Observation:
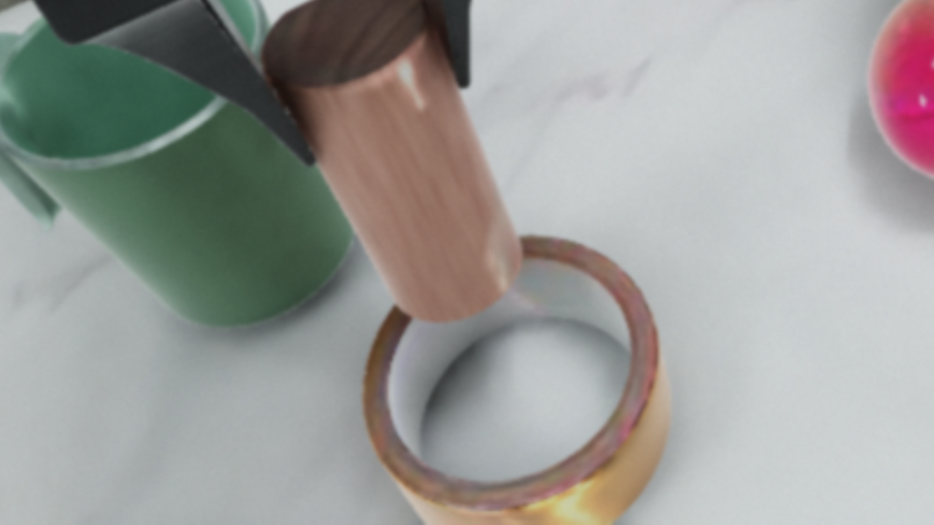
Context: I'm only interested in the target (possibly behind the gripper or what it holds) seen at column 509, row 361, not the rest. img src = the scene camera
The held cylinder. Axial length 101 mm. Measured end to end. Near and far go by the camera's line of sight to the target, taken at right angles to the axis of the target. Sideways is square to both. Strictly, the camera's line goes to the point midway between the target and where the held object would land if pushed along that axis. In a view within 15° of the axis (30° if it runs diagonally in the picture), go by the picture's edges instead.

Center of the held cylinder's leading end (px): [456, 266]
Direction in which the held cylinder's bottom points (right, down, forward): [0.12, 0.70, 0.70]
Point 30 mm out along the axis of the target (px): [485, 311]
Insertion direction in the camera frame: [0.10, 0.66, 0.75]
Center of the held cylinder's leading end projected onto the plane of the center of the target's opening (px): [468, 292]
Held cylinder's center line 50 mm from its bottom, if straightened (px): [409, 170]
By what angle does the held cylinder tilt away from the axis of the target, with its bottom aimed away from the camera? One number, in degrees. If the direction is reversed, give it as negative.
-4
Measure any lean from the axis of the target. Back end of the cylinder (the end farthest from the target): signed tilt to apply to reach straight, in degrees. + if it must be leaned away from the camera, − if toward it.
-4°
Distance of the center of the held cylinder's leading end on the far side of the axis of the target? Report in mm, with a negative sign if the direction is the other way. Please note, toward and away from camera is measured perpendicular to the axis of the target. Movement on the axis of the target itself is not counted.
30.6
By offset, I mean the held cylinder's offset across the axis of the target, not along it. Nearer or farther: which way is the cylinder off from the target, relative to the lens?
Farther
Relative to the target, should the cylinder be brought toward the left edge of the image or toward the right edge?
It should be brought toward the right edge.
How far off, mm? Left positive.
2.2 mm
